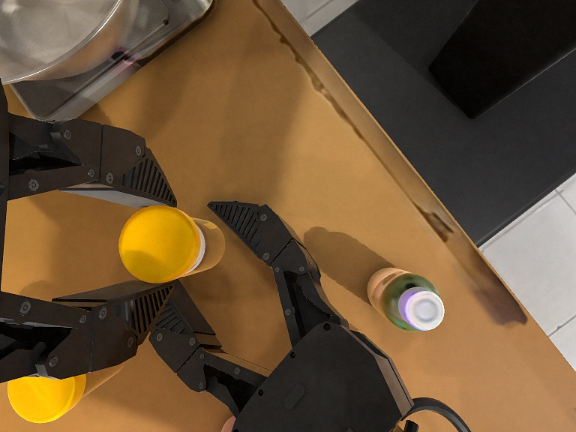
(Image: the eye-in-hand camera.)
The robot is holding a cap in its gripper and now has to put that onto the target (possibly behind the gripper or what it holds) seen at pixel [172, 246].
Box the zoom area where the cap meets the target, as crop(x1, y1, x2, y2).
crop(110, 190, 230, 310)
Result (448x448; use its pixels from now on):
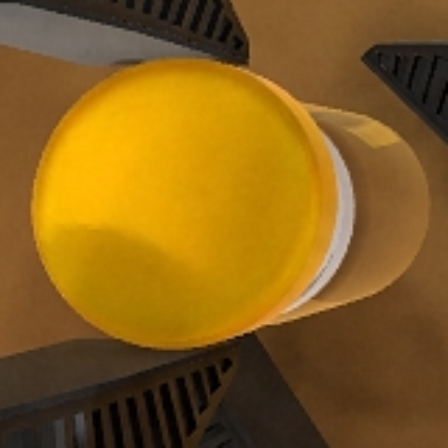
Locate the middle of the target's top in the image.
(230, 211)
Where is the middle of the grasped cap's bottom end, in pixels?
(202, 202)
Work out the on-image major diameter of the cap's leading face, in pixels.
281
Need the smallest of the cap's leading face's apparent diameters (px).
270
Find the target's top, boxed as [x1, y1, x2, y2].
[121, 100, 340, 323]
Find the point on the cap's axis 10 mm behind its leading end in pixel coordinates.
(177, 201)
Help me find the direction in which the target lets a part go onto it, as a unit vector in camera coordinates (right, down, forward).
[0.04, 0.07, 1.00]
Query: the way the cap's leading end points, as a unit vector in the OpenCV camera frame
[0.01, 0.09, 1.00]
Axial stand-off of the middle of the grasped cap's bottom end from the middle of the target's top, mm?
13 mm
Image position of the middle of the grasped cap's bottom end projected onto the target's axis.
(199, 213)
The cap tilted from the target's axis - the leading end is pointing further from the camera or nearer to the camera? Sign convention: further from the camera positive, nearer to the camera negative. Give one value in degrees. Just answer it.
2.1
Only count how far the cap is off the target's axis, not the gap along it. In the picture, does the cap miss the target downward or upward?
It misses upward in the picture.
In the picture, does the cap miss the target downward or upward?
It misses upward in the picture.
